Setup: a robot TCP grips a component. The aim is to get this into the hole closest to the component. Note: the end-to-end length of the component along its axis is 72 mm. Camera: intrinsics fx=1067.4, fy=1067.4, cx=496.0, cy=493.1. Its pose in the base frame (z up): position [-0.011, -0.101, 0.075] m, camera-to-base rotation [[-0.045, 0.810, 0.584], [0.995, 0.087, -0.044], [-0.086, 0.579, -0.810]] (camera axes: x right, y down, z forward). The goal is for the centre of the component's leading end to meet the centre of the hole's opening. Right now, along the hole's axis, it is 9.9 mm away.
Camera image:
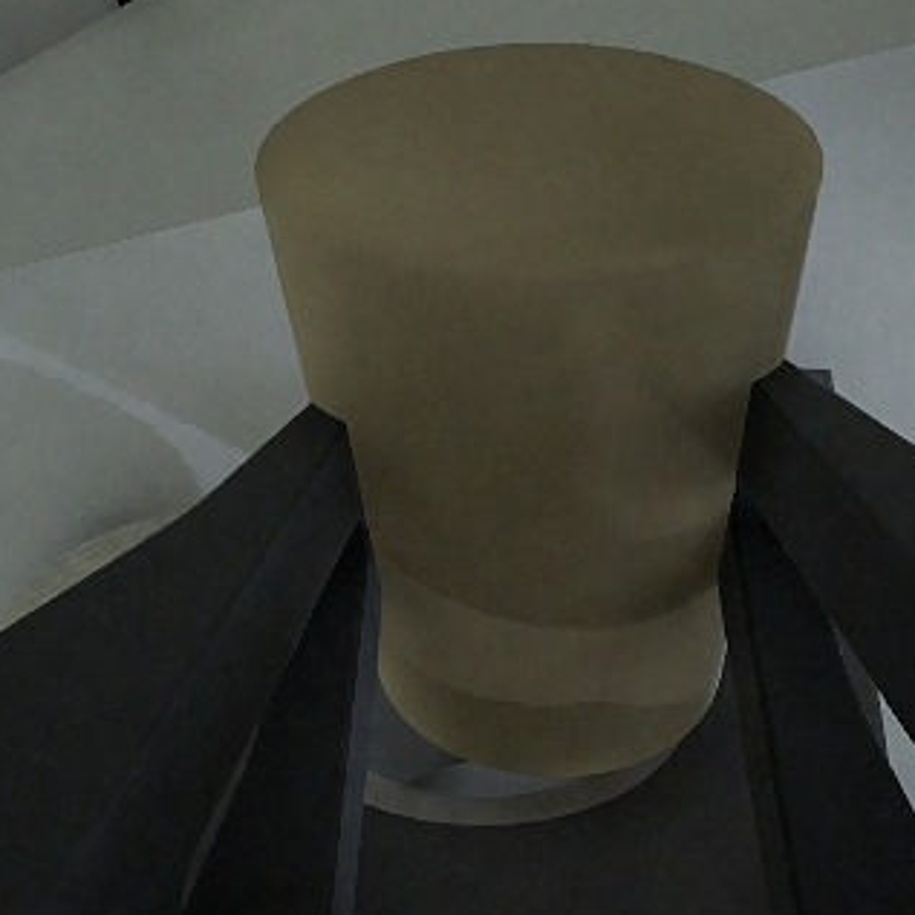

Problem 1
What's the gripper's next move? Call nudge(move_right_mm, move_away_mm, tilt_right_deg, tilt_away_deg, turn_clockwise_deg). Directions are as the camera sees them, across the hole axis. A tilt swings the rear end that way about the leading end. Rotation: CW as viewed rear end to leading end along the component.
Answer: nudge(-8.5, 4.7, 0, 13, 0)
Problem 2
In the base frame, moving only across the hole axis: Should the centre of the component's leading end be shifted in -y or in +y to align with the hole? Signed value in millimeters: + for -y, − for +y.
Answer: 8.9
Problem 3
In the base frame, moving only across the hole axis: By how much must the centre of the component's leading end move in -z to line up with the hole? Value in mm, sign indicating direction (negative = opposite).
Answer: 3.7
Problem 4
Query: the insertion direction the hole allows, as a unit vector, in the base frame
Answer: [1.00, 0.10, 0.00]
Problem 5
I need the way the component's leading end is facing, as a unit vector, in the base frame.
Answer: [0.97, 0.07, -0.22]
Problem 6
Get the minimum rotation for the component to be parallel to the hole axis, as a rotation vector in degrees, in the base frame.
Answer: [1, -13, 2]
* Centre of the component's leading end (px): (547, 657)
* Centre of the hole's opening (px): (483, 689)
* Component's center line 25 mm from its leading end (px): (545, 530)
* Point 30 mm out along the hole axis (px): (468, 510)
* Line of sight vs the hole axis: 44°
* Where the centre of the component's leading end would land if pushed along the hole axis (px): (548, 711)
